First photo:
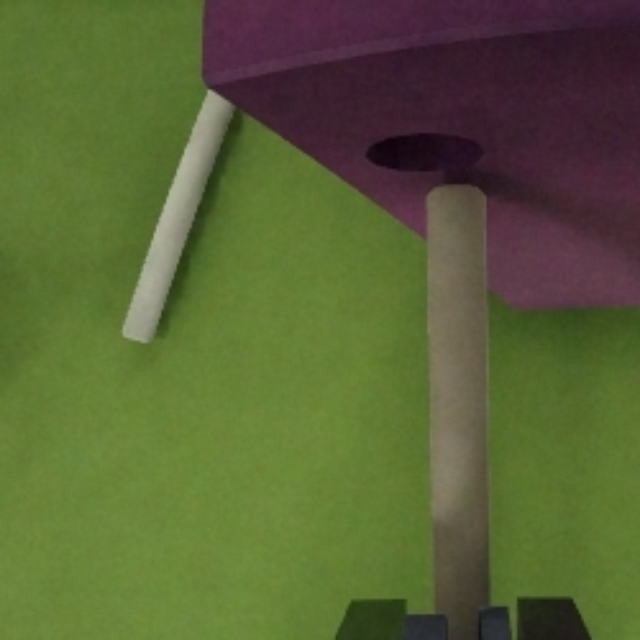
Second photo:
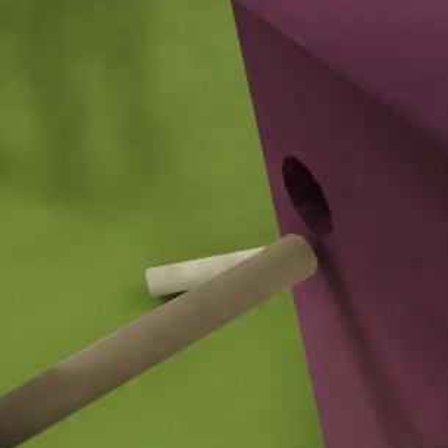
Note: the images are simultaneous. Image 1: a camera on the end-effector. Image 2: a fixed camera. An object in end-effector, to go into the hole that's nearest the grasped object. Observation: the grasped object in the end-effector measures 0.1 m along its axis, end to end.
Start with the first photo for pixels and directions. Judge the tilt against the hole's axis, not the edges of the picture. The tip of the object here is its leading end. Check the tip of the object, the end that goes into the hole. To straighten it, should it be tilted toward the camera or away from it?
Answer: Away from it

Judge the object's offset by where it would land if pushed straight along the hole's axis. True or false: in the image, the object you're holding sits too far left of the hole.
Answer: False

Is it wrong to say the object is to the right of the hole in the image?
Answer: No

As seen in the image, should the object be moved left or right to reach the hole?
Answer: Left

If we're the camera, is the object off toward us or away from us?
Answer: away from us

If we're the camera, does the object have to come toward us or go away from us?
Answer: toward us

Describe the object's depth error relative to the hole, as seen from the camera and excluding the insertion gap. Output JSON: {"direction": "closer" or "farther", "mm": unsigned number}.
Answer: {"direction": "farther", "mm": 5}
